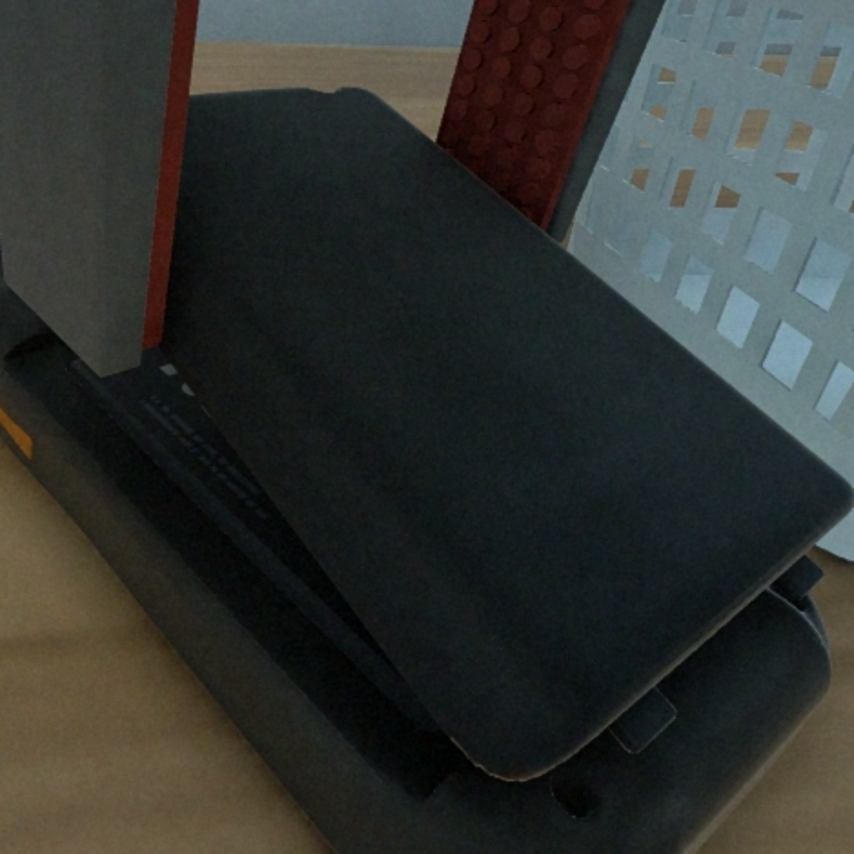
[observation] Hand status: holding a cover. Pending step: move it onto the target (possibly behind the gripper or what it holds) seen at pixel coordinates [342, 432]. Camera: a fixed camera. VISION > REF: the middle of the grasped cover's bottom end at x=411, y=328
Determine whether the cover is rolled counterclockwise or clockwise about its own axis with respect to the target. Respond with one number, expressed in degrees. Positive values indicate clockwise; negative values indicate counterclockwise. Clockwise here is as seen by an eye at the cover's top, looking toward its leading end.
0
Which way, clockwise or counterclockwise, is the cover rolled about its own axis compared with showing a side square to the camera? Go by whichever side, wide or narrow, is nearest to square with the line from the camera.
clockwise
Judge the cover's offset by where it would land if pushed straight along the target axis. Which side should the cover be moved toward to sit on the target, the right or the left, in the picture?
left
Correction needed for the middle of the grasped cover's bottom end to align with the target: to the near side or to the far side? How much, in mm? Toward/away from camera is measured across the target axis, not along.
far side, 9.4 mm
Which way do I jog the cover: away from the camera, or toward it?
away
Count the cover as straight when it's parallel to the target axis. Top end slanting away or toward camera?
toward
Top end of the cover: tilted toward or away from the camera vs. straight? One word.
toward
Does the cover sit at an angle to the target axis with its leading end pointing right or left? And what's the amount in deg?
left, 15°
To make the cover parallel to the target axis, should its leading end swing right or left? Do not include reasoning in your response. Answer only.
right
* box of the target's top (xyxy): [64, 290, 682, 708]
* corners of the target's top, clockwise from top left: x=64, y=360, x=304, y=290, x=682, y=520, x=416, y=708
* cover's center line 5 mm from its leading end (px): x=430, y=299
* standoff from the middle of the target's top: 24.2 mm
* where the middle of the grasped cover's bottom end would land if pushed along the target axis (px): x=373, y=480
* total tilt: 17°
